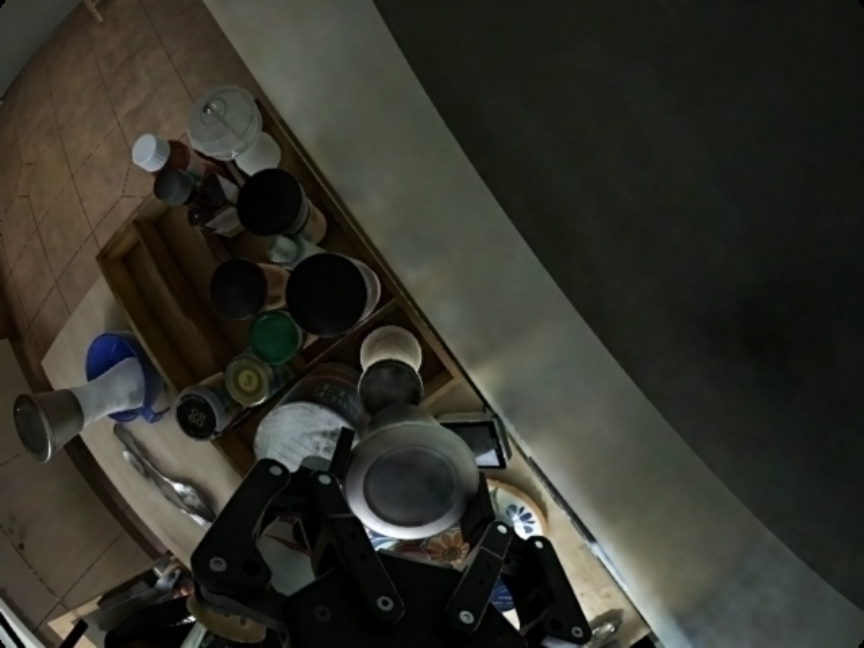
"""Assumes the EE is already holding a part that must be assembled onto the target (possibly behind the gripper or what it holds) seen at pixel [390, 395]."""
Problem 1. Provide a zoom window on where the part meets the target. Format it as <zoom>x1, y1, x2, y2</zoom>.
<zoom>290, 310, 520, 540</zoom>
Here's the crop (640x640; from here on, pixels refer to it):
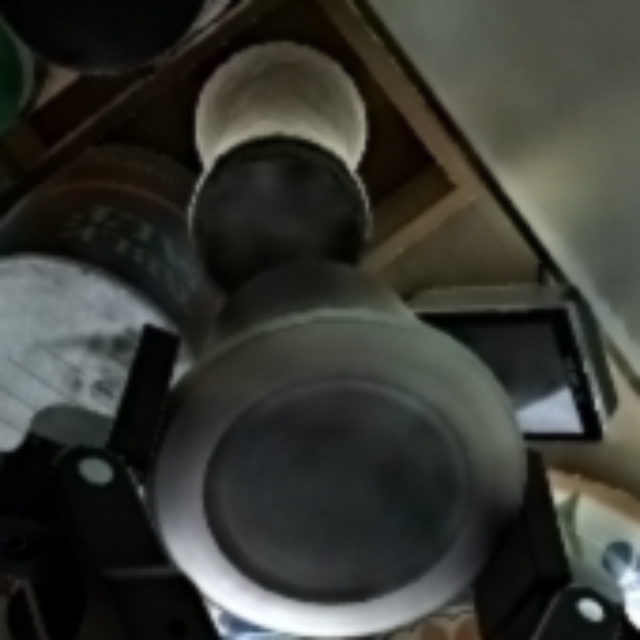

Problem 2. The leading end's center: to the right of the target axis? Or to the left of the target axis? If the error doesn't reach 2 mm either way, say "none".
right

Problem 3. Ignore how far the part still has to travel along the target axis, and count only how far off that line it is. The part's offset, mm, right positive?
6.7 mm

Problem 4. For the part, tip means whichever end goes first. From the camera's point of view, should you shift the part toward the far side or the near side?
The near side

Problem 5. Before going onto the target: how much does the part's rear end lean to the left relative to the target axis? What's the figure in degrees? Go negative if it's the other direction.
-2

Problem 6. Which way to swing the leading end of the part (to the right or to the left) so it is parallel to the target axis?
right

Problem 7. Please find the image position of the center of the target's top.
(279, 237)

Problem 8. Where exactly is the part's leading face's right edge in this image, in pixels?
(420, 355)

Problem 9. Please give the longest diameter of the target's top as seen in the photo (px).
175 px

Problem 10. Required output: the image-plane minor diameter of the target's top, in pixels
164 px

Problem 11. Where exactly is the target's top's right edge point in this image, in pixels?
(368, 234)

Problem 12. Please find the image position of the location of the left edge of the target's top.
(191, 240)

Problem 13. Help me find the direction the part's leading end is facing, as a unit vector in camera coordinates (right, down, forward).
[-0.14, -0.07, 0.99]

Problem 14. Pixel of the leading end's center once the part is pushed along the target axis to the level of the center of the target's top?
(309, 307)

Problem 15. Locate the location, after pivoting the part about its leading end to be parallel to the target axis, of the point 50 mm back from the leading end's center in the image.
(323, 475)

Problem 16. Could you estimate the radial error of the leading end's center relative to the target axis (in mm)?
19.9 mm
